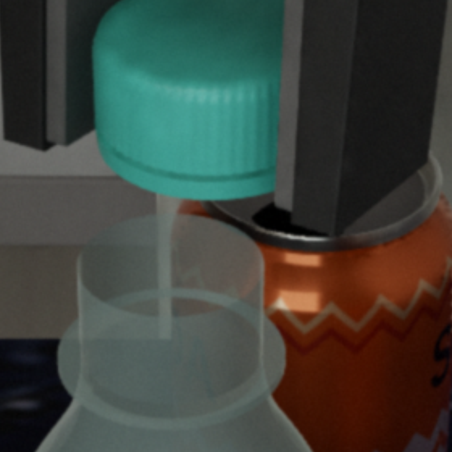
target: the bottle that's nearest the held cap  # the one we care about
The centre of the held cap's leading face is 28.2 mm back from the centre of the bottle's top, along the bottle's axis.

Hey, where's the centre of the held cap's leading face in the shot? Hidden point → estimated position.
[217, 133]
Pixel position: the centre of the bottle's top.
[172, 349]
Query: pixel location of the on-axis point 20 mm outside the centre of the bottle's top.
[170, 230]
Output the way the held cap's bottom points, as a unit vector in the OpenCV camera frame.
[-0.01, 0.81, 0.59]
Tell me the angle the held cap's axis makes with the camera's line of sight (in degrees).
58°
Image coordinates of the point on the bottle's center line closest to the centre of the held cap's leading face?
[169, 178]
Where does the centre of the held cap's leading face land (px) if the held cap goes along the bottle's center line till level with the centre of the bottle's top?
[217, 300]
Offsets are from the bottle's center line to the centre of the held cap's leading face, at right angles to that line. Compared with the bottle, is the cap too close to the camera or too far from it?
Too far
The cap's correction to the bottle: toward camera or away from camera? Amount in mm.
Toward camera, 12.0 mm.
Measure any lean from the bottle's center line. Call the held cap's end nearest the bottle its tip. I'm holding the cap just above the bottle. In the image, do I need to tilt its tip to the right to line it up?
No
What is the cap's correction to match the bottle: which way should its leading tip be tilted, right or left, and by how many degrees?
Left, 2 degrees
